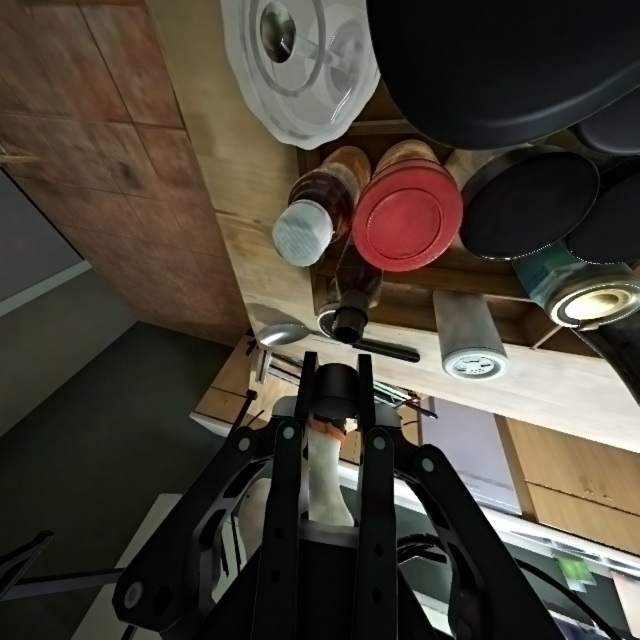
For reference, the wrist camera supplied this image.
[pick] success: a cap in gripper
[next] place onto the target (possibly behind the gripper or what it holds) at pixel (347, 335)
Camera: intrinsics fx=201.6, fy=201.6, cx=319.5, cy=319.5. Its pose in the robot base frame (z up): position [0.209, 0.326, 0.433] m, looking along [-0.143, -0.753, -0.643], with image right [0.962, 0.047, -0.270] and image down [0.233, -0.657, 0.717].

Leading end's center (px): (337, 375)
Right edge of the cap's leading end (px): (358, 378)
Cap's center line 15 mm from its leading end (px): (335, 399)
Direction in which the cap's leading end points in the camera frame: [0.11, -0.68, 0.72]
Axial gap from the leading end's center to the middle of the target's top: 32 mm
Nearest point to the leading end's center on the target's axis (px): (337, 376)
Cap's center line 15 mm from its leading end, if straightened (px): (331, 399)
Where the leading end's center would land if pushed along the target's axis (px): (346, 334)
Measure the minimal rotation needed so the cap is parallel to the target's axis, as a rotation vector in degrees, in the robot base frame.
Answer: [5, -9, 0]
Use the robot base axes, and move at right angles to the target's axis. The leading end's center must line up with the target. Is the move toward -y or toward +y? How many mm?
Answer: 0 mm
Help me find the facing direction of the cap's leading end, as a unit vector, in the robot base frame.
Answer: [-0.15, -0.09, -0.98]
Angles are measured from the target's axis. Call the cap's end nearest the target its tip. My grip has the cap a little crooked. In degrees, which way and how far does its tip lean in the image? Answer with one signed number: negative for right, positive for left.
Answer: 8.9°
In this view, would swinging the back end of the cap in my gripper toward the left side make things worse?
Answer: No
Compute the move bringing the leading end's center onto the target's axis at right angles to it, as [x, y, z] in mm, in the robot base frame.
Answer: [0.2, -0.4, 0.0]
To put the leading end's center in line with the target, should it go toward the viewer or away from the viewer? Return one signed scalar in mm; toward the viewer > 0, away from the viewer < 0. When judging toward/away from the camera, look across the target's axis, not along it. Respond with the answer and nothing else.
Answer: 0
